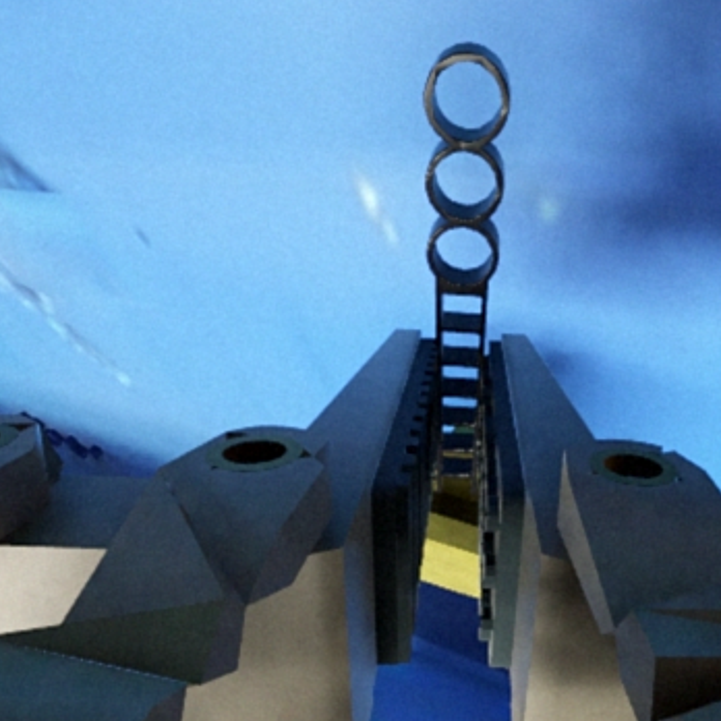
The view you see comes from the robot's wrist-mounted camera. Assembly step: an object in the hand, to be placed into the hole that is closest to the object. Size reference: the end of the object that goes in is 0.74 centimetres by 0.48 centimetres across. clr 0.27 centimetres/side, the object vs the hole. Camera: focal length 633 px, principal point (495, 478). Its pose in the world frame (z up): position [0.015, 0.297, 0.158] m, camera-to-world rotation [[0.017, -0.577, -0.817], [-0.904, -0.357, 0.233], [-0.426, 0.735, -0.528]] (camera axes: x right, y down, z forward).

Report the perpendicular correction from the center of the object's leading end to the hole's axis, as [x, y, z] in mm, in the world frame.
[-0.1, 0.1, 0.6]
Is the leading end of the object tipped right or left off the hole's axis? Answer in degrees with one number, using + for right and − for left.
0
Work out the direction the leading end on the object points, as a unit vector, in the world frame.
[-0.99, -0.03, 0.16]
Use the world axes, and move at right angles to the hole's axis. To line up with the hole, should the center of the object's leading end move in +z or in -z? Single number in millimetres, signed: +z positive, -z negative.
0.6
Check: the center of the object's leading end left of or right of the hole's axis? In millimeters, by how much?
0.3 mm right
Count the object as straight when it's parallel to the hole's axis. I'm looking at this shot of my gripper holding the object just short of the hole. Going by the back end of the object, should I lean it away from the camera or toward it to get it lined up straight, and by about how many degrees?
Toward the camera, 24°
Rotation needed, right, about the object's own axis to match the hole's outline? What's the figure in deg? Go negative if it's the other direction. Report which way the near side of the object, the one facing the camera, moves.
-14
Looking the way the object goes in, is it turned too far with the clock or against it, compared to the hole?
Against it
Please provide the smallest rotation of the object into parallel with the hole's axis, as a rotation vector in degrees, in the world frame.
[-1, -22, -10]
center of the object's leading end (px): (456, 484)
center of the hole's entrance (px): (455, 493)
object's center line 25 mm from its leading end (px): (459, 375)
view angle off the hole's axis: 19°
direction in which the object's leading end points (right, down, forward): [-0.06, 0.70, 0.71]
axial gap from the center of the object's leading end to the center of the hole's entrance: 3.6 mm
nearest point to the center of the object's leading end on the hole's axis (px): (455, 486)
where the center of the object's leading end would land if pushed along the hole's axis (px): (456, 490)
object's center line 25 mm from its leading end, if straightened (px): (458, 428)
